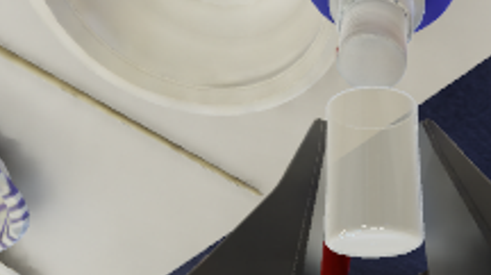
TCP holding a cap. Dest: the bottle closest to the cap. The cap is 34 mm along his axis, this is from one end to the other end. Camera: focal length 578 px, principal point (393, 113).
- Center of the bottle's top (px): (371, 65)
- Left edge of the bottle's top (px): (335, 62)
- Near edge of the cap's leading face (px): (375, 85)
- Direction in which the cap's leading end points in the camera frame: [-0.03, -0.88, 0.47]
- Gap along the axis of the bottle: 6.2 mm
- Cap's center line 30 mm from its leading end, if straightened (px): (364, 202)
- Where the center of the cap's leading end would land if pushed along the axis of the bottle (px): (372, 93)

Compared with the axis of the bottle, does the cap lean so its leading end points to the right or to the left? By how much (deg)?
Left, 5°

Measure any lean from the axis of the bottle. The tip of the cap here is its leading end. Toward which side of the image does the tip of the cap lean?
Left

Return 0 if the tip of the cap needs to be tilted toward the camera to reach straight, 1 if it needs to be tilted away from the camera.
1

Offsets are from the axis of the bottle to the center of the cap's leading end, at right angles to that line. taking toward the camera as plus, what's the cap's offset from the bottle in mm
-8.5 mm
